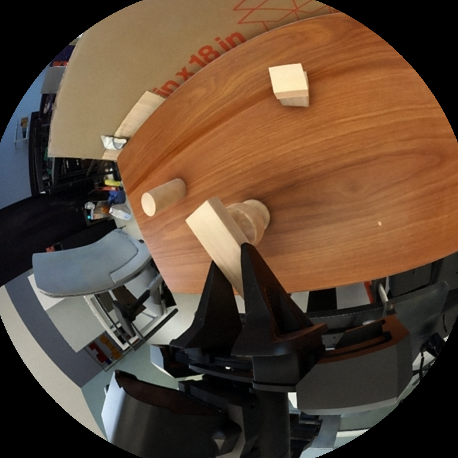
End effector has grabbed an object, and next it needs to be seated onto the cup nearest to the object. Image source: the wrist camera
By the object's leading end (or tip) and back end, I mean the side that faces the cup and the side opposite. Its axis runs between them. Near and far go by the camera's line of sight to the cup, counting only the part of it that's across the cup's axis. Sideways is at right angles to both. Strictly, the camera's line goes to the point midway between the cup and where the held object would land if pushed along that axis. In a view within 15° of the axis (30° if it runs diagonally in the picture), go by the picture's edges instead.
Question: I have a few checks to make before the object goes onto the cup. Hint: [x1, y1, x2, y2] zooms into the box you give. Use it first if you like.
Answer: [170, 190, 310, 330]
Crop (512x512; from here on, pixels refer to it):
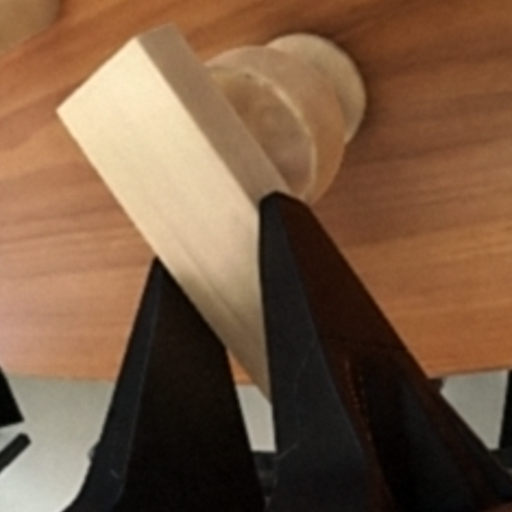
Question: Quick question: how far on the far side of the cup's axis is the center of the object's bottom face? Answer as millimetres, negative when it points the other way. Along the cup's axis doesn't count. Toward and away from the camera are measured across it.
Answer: -4
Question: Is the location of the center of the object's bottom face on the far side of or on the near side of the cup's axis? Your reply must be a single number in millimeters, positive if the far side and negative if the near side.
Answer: -4
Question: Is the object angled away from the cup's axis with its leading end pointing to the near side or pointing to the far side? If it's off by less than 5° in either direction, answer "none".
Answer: none
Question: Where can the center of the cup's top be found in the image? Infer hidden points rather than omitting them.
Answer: [230, 156]
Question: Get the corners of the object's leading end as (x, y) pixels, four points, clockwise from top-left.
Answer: [94, 90], [173, 20], [405, 356], [307, 385]
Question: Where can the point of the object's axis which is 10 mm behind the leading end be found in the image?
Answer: [228, 245]
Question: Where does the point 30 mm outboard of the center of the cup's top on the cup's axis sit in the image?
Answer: [167, 207]
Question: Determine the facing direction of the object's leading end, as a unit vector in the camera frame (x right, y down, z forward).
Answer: [0.46, -0.36, 0.81]
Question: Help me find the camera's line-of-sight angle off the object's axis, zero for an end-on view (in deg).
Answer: 39°
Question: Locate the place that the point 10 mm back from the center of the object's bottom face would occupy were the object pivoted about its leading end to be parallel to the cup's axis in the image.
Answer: [228, 244]
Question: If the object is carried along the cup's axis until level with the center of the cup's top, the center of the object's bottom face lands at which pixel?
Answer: [279, 190]
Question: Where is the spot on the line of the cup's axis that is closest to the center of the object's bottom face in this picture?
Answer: [194, 186]
